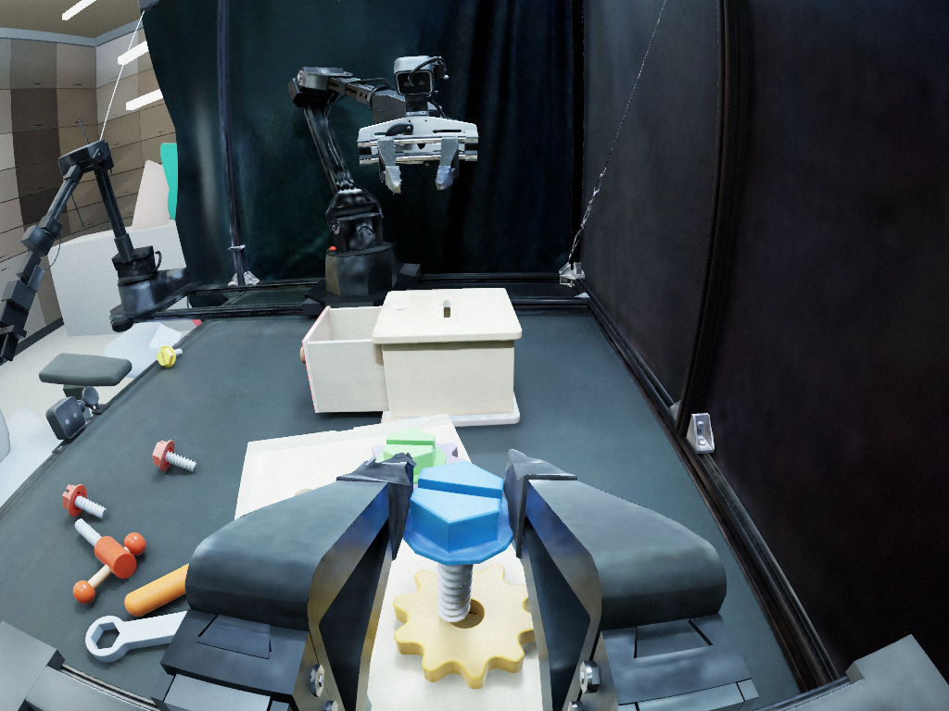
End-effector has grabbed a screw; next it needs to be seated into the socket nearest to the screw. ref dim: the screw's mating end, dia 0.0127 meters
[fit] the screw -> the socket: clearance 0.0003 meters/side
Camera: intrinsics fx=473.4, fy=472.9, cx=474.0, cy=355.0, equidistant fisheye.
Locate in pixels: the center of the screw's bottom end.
(453, 611)

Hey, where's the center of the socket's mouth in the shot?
(465, 612)

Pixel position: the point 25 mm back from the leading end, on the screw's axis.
(455, 567)

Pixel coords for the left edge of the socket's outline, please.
(446, 613)

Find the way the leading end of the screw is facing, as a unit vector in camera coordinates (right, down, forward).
[-0.05, 0.91, 0.40]

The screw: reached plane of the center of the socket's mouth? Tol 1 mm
Yes

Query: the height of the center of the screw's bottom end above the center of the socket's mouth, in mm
0.9 mm

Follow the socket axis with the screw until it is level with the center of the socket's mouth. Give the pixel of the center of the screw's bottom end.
(453, 612)

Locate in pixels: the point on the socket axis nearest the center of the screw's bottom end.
(465, 611)

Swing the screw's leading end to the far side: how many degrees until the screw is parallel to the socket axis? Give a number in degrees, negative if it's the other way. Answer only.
+1

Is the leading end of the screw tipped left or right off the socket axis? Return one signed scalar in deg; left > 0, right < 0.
+3

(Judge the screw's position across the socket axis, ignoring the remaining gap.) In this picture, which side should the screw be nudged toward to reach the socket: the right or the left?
It should be nudged toward the right.

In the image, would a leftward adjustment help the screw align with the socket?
No
